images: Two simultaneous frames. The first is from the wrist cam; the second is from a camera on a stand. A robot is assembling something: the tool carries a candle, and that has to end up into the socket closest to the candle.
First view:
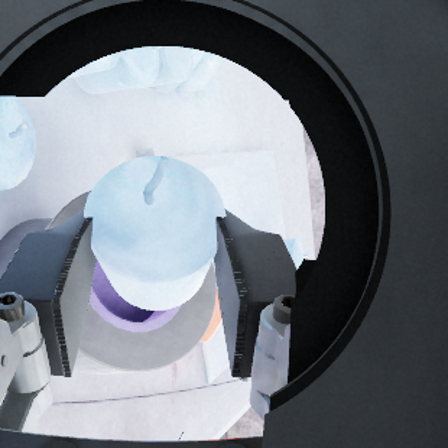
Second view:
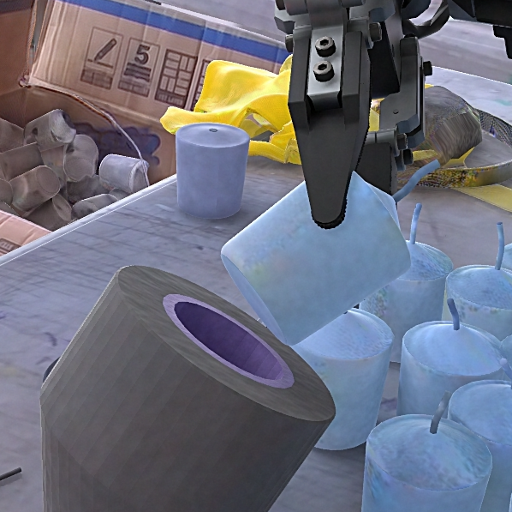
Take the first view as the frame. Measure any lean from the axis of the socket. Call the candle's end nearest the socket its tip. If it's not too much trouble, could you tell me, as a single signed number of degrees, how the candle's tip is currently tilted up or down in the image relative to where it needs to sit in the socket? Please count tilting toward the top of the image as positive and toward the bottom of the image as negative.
-18°
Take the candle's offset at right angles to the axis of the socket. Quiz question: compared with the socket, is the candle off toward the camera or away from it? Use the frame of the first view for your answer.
Away from it
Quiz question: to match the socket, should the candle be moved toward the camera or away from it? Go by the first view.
Toward it
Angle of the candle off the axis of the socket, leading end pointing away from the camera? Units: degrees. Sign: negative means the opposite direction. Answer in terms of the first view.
22
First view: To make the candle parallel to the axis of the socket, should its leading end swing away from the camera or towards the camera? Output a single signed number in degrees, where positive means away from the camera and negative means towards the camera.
-22
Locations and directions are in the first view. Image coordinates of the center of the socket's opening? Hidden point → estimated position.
(135, 274)
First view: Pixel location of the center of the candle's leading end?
(156, 265)
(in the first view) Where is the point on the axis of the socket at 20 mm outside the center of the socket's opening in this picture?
(161, 261)
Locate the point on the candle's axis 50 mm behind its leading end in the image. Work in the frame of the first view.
(153, 196)
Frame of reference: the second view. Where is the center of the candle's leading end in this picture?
(253, 299)
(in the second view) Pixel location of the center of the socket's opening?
(229, 339)
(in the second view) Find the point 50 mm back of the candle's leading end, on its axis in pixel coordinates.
(396, 196)
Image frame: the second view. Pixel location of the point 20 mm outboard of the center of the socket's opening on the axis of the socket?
(269, 281)
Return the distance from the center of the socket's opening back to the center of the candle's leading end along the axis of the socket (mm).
13.6 mm
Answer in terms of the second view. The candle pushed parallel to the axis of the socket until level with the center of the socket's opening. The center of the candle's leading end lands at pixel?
(226, 339)
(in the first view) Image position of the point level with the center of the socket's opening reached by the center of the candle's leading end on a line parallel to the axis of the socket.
(139, 274)
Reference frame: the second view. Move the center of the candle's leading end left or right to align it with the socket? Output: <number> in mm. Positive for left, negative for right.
-0.8
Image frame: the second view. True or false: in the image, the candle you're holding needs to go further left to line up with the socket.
False
